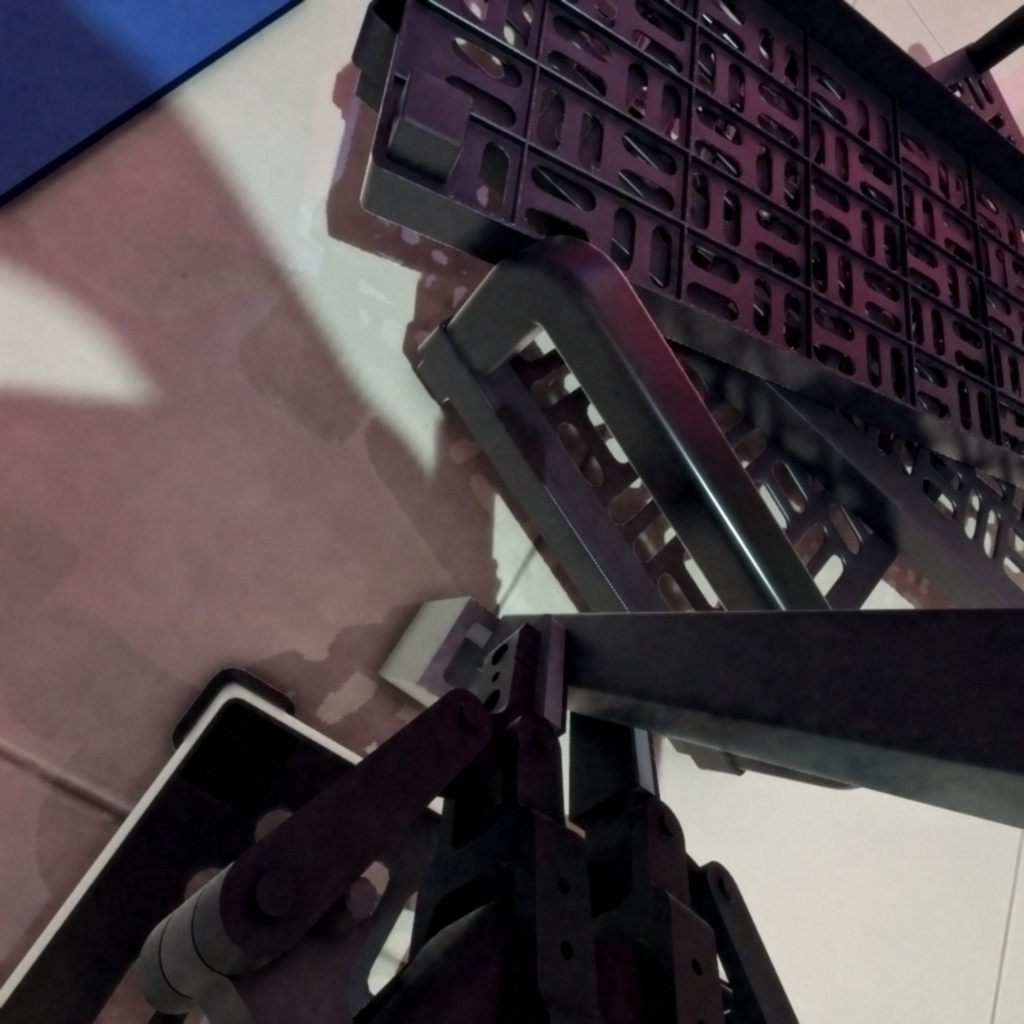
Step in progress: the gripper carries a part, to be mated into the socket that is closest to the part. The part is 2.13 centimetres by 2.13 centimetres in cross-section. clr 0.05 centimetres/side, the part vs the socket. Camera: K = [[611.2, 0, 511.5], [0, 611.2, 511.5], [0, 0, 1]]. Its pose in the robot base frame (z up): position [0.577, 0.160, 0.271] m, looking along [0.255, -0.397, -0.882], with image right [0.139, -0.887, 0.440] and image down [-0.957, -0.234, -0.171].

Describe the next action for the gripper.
Shift the part 5 mm down in the image and 9 mm toward the camera. Then guide it straight in.

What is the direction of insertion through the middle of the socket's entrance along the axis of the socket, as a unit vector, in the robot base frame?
[0.00, 0.00, -1.00]

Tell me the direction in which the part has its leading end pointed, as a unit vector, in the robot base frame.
[0.02, -0.01, -1.00]

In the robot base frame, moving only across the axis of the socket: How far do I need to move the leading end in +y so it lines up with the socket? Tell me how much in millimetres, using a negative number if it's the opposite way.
9

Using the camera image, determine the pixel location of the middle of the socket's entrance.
(483, 666)

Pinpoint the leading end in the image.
(512, 655)

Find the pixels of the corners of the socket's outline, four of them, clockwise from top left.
(475, 620), (524, 655), (492, 713), (439, 678)

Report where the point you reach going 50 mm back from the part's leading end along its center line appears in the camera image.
(592, 665)

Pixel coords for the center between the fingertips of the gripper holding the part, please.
(569, 684)

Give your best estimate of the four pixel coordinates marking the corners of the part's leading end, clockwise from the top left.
(504, 611), (550, 645), (520, 699), (472, 665)

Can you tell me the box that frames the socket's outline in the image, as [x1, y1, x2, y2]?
[439, 620, 524, 713]

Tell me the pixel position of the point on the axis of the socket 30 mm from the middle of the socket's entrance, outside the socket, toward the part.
(524, 671)

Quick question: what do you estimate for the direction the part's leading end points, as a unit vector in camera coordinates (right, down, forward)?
[-0.43, 0.15, 0.89]

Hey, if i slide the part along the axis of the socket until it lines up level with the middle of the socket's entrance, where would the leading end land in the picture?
(509, 655)

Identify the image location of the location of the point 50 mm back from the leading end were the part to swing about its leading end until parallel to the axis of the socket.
(594, 662)
